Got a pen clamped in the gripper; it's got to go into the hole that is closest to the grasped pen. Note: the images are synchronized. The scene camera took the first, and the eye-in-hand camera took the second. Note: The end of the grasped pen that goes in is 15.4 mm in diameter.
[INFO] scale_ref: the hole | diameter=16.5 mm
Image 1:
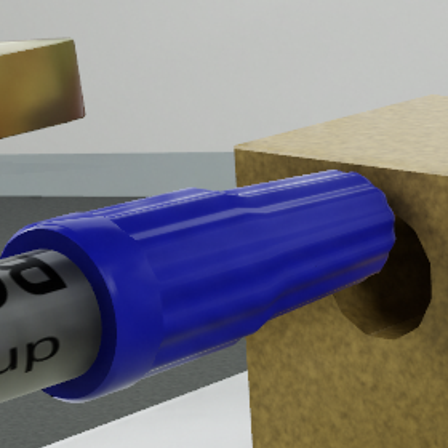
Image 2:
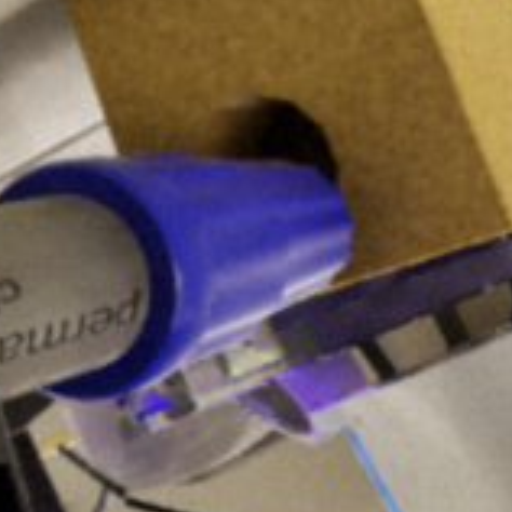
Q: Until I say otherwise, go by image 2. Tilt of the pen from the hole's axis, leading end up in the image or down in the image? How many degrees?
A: Up, 1°
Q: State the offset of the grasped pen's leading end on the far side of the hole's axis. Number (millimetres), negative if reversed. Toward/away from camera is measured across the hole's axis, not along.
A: -2.9
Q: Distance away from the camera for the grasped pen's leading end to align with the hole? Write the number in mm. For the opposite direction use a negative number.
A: +2.9
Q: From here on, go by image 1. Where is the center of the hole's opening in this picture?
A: [377, 272]
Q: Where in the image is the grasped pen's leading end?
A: [357, 222]
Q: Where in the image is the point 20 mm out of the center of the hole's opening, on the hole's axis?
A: [267, 310]
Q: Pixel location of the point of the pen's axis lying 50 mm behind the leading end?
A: [54, 314]
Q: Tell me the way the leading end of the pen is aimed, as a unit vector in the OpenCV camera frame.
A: [0.57, -0.23, 0.79]
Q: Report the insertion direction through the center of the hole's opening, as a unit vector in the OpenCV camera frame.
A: [0.58, -0.24, 0.78]
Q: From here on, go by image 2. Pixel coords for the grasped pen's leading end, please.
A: [294, 225]
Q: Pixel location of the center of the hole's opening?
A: [260, 174]
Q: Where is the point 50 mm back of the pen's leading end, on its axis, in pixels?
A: [70, 281]
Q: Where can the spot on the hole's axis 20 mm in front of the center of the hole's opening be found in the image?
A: [182, 186]
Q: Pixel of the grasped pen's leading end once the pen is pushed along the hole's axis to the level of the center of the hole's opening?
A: [297, 224]
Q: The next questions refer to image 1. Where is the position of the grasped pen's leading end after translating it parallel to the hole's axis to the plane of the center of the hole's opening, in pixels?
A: [362, 221]
